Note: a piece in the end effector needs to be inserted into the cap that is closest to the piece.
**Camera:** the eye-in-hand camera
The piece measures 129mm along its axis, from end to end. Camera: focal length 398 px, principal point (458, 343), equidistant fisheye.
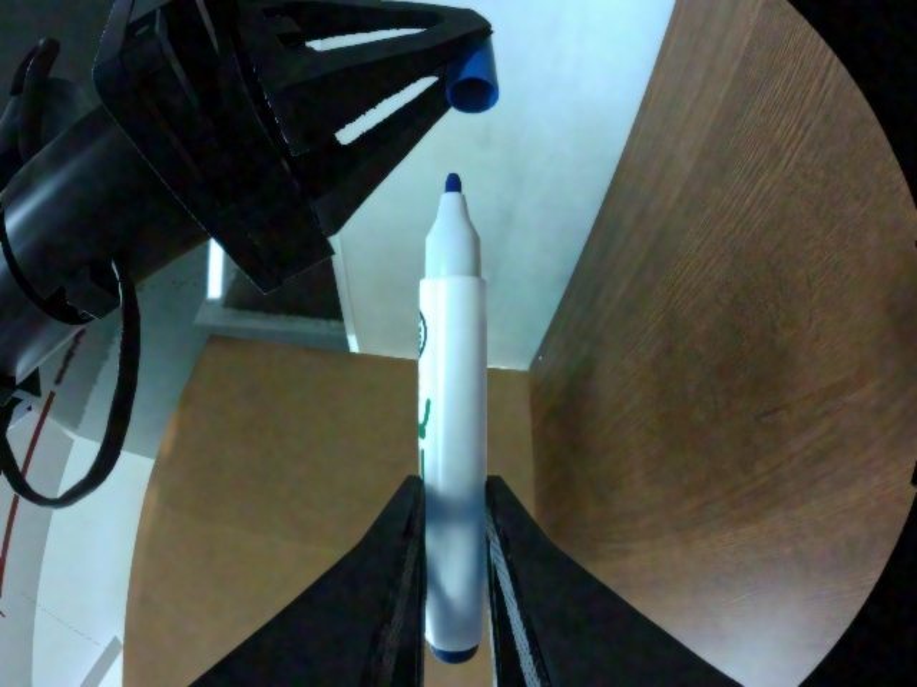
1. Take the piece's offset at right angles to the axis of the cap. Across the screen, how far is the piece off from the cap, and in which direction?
5.3 mm to the left
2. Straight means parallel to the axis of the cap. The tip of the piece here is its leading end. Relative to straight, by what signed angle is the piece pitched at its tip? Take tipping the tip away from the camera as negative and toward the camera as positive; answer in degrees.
+14°
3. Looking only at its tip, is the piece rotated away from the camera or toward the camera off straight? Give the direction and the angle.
Toward the camera, 14°
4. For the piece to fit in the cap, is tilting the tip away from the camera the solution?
Yes
